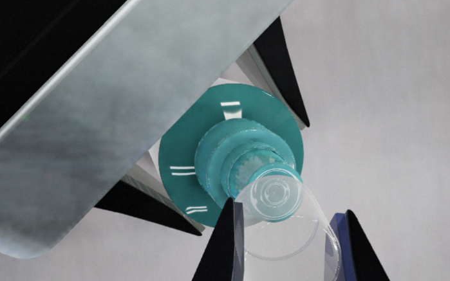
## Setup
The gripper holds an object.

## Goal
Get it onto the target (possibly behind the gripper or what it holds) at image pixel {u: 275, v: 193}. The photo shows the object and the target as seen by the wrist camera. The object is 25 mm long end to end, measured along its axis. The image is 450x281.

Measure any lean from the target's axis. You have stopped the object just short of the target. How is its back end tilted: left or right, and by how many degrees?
Left, 8.0°

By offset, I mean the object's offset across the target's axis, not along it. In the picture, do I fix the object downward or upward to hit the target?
Fix it upward in the picture.

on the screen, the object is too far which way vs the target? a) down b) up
a

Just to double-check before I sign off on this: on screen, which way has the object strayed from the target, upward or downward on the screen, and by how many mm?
Downward, 4.6 mm

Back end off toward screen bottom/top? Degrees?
Toward screen bottom, 2.6°

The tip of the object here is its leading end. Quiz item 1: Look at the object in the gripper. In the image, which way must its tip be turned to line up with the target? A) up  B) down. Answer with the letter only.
B

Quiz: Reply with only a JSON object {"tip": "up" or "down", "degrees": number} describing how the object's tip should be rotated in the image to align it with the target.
{"tip": "down", "degrees": 2.6}

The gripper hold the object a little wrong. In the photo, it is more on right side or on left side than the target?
Left side

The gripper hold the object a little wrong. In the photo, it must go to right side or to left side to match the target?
Right side

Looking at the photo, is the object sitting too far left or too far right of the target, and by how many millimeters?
Too far left, 1.4 mm
